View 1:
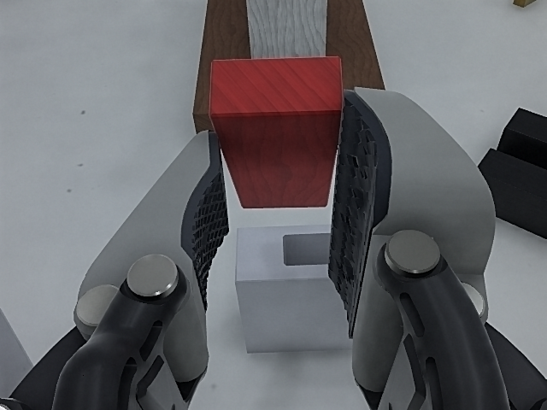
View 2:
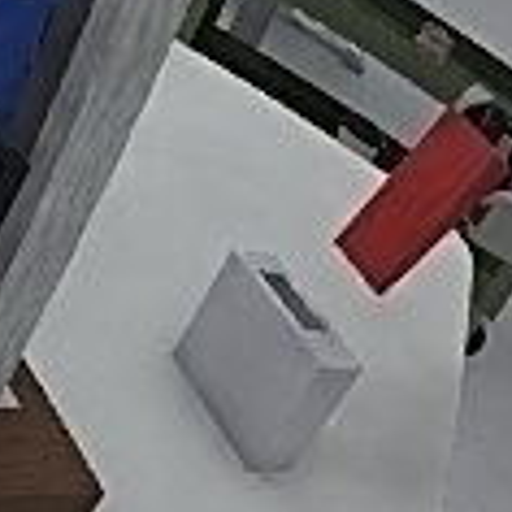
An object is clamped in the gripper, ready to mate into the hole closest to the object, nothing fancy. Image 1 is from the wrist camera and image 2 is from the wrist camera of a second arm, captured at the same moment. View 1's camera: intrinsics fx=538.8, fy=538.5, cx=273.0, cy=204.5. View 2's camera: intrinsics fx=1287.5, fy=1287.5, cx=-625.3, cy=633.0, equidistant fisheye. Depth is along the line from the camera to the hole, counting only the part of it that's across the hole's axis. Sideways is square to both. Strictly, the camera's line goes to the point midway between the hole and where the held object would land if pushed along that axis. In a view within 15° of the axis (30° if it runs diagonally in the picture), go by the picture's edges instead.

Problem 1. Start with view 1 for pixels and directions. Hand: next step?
Tilt the object's upper end 21° farther from the camera, pivoting on its leading end. Move the object 15 mm right and 3 mm farther from the camera. Then push it straight in.
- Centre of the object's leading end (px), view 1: (284, 201)
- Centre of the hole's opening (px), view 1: (326, 248)
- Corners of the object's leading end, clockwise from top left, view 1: (241, 194), (326, 192), (327, 208), (241, 209)
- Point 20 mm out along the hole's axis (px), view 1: (328, 212)
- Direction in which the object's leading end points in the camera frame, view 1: [0.05, 0.35, 0.93]
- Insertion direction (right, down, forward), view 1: [0.04, 0.67, 0.74]
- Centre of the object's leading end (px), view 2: (356, 269)
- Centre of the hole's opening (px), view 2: (292, 300)
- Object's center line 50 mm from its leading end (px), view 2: (448, 172)
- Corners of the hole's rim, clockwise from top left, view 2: (257, 270), (281, 273), (328, 332), (304, 330)
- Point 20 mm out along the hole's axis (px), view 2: (318, 259)
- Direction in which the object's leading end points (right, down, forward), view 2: [-0.41, 0.57, 0.71]
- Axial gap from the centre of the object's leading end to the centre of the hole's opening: 29 mm
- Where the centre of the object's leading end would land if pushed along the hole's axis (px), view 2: (317, 329)
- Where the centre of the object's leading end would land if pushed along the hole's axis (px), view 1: (286, 254)
